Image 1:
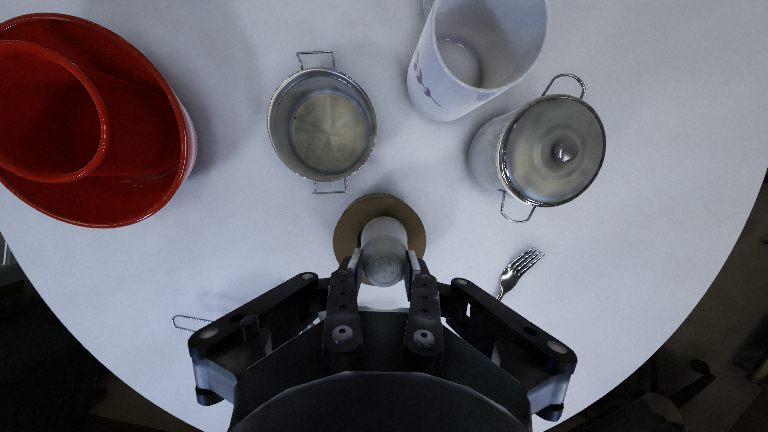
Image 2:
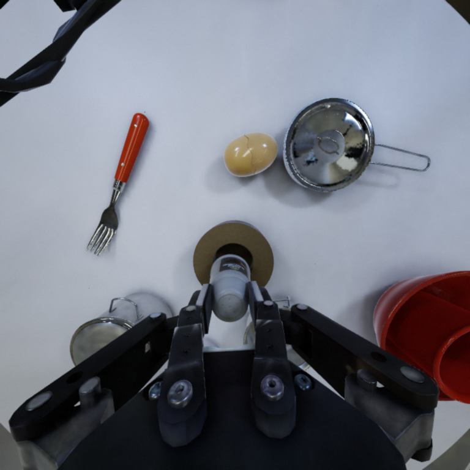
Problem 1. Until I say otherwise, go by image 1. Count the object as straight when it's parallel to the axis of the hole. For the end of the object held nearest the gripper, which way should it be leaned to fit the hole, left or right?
right
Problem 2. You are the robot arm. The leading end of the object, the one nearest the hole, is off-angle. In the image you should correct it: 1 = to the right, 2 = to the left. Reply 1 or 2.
2
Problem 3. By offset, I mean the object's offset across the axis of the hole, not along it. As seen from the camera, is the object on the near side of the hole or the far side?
near
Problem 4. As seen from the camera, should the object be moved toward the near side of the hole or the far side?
far
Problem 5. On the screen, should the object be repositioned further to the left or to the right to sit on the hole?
It should be repositioned further to the left.
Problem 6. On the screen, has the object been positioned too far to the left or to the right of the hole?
It has been positioned too far to the right.
